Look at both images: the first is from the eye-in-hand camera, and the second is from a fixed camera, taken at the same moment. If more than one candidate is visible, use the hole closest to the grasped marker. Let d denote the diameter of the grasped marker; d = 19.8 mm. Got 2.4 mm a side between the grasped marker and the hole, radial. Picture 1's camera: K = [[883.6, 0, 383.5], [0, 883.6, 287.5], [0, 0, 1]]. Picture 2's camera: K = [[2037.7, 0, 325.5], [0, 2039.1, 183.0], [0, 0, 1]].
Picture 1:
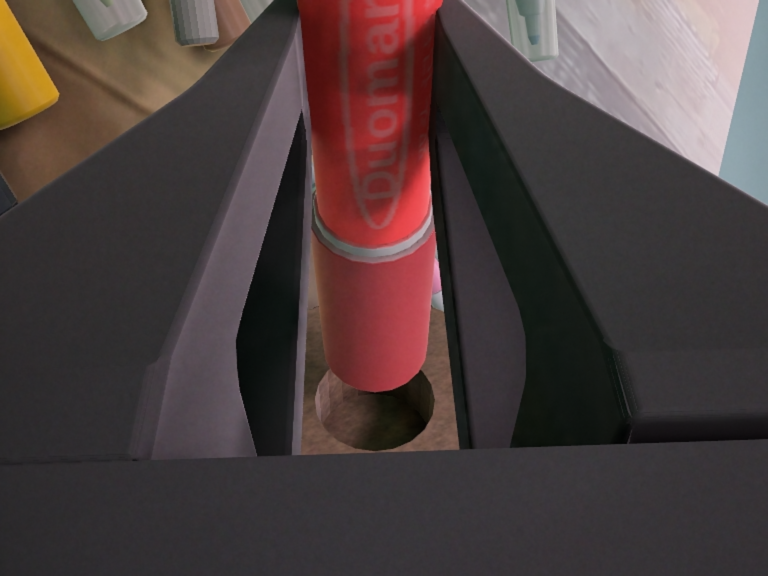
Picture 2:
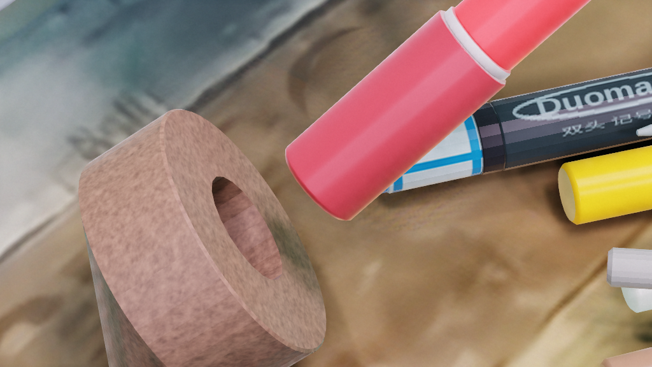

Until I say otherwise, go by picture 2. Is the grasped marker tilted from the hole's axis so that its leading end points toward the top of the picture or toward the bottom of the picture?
Down

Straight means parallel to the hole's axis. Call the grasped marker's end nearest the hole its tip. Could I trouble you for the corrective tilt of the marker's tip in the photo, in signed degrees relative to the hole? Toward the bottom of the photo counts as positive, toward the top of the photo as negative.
-9°

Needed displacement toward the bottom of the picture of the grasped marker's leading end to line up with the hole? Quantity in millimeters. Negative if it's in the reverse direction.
0

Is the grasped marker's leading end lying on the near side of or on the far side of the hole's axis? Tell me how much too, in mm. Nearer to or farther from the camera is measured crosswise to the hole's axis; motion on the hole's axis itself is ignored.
0 mm

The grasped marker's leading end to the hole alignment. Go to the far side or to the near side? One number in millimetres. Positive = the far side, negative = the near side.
0
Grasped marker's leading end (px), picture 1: (375, 347)
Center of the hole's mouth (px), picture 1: (374, 399)
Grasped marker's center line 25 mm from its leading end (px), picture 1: (374, 276)
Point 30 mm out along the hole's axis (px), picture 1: (375, 304)
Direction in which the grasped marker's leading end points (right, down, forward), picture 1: [0.00, 0.54, 0.84]
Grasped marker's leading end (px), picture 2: (315, 186)
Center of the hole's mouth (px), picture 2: (247, 227)
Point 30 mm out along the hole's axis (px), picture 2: (366, 154)
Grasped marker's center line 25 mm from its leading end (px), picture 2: (405, 107)
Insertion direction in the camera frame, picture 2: [-0.82, 0.50, 0.27]
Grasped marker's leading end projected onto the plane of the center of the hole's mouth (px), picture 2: (247, 228)
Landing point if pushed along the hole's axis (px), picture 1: (375, 399)

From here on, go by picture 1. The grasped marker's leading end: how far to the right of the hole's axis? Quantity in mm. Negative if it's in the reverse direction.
0

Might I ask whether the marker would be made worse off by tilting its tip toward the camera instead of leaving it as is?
No

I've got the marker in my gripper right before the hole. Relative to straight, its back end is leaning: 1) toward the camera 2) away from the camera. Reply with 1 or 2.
1
